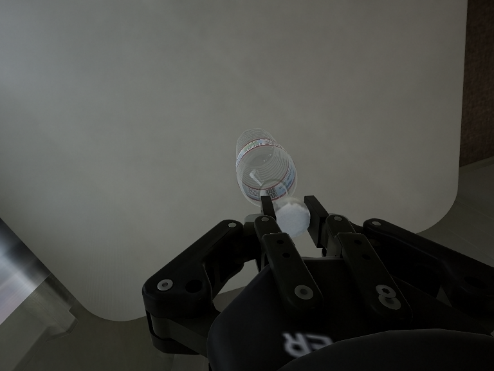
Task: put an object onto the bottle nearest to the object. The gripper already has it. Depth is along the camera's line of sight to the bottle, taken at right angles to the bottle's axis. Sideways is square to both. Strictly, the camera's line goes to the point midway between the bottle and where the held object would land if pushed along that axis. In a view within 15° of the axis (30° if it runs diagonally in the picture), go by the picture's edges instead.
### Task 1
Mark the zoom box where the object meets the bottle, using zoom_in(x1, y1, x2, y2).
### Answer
zoom_in(240, 160, 340, 260)
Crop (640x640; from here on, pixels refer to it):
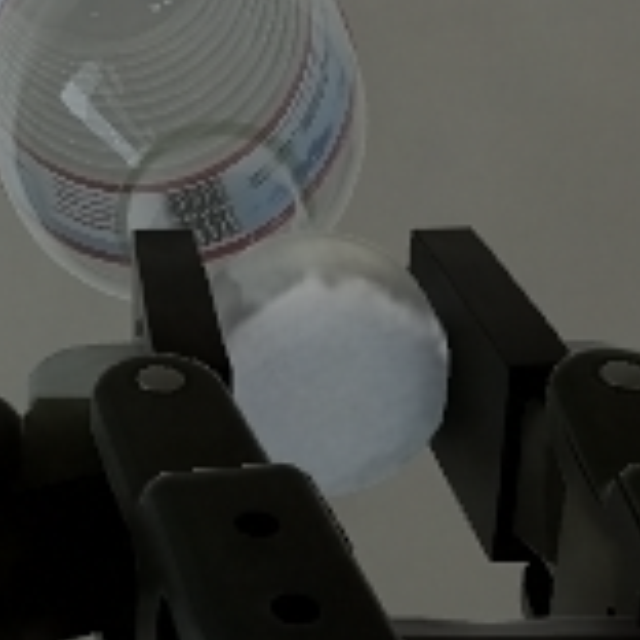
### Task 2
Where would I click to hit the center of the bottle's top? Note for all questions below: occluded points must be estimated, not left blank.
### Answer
[228, 249]
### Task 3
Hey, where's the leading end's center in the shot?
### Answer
[307, 344]
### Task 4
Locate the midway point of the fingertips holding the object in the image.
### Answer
[296, 299]
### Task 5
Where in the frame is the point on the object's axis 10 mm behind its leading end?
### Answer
[325, 383]
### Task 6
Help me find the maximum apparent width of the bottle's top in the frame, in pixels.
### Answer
174 px
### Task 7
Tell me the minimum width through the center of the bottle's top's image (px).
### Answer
150 px
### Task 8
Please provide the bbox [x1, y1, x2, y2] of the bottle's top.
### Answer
[143, 170, 313, 324]
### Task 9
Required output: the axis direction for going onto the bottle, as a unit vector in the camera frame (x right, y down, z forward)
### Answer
[-0.06, -0.39, 0.92]
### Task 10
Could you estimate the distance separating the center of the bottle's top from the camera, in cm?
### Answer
18.6 cm
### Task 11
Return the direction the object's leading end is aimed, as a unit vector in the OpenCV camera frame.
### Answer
[-0.01, -0.30, 0.95]
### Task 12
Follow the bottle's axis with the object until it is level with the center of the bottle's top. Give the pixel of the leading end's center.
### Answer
[265, 250]
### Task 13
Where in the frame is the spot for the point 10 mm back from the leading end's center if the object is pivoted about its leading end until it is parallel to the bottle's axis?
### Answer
[328, 391]
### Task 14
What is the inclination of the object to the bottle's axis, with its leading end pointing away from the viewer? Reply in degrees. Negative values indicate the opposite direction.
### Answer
6.3
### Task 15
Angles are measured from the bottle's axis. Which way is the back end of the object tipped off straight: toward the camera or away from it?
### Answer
The back end is tipped toward the camera.
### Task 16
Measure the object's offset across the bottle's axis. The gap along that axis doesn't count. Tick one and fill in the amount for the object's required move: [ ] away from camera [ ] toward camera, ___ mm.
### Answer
Toward camera, 2.3 mm
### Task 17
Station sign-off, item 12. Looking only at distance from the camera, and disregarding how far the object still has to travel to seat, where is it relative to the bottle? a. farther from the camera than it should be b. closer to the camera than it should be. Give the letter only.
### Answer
a
